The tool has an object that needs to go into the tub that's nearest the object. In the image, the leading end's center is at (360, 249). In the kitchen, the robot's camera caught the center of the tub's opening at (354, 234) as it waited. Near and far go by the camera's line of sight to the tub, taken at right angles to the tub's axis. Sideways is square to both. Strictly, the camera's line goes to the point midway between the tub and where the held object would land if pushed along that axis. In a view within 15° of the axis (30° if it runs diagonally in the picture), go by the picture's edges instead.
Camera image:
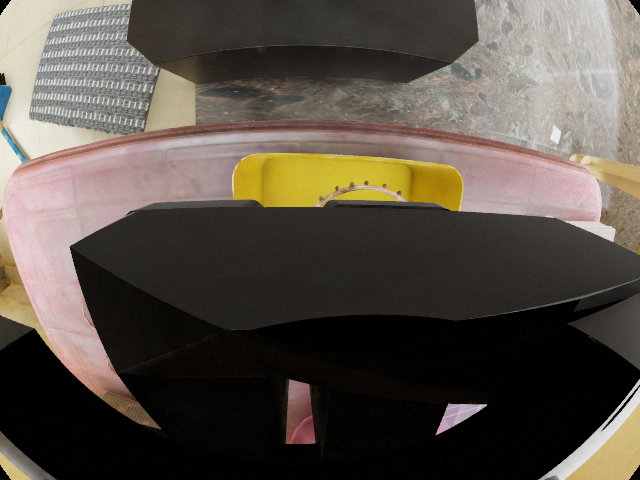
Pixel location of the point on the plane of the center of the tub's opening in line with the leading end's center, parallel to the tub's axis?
(347, 225)

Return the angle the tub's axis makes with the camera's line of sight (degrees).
23°

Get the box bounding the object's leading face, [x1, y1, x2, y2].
[291, 181, 424, 306]

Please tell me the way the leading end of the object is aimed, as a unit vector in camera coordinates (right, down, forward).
[-0.07, -0.38, 0.92]

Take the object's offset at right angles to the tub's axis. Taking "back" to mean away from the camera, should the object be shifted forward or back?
back

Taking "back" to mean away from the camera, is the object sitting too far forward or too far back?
too far forward

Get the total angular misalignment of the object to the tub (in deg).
1°
